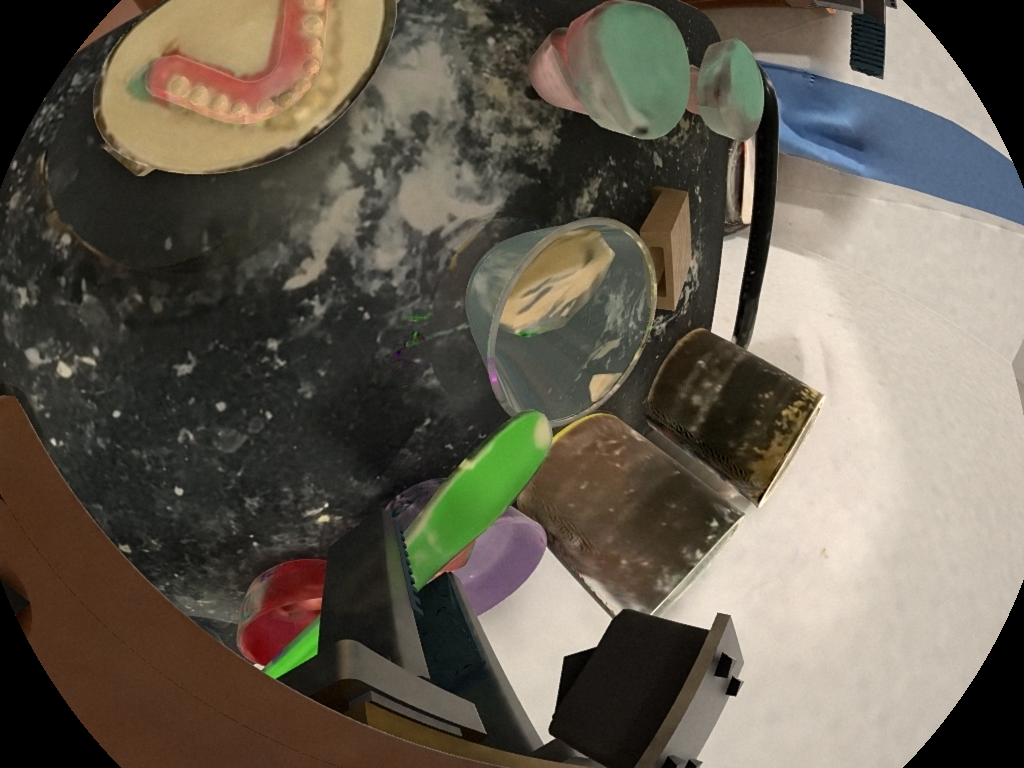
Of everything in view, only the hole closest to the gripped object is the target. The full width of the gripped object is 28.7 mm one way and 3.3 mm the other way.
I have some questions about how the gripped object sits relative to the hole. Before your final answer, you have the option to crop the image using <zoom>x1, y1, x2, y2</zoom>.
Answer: <zoom>160, 50, 790, 680</zoom>
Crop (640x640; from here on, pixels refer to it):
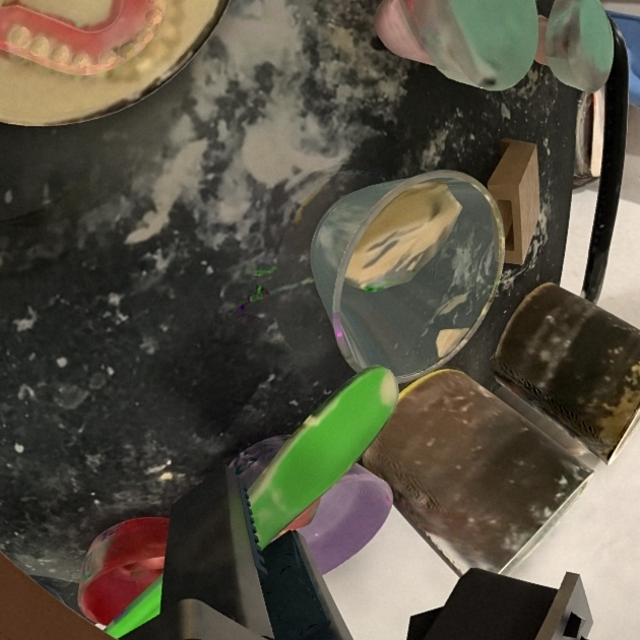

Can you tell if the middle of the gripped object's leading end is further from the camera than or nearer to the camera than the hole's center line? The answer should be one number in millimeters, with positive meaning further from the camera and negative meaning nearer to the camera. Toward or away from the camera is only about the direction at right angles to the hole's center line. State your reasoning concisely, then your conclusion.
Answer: Leading end at [393, 377], hole at [506, 226]
Gap along the axis ≈ 115.5 mm
Pushed straight in, it lands at [486, 212]
Its miss has a component of 2.7 px nearer to the camera
Scale that way ≈ 1.44 px/mm
Offset = 2.7 / 1.44 = 1.9 mm
Answer: -1.9

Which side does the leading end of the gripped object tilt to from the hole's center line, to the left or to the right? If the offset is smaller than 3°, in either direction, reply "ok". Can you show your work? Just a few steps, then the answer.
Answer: Leading end at [393, 377]
50 mm back along its center line: [297, 479]
If it were straight, that would be at [321, 497]
The difference has a component of 28.9 px to the left
At about 3.12 px/mm, that's 28.9 / 3.12 = 9.3 mm
Its back end leans asin(9.3 / 50) = 11° that way, so its leading end points to the right
Answer: right

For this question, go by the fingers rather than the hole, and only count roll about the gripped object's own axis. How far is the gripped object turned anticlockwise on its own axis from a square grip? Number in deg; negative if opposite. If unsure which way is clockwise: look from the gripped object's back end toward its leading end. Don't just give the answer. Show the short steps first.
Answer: Across its leading end, its midline runs from [388, 365] to [399, 389]
Square in the fingers, that would run from [385, 364] to [401, 390]
So it's rolled about 13° clockwise
Answer: -13

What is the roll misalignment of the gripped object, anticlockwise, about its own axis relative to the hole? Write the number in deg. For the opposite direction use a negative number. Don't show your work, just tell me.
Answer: +11

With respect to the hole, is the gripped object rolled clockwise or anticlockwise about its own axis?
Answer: anticlockwise
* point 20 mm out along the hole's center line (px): [497, 246]
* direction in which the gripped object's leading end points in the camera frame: [0.65, -0.62, 0.44]
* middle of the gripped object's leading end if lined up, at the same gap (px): [424, 397]
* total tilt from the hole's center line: 11°
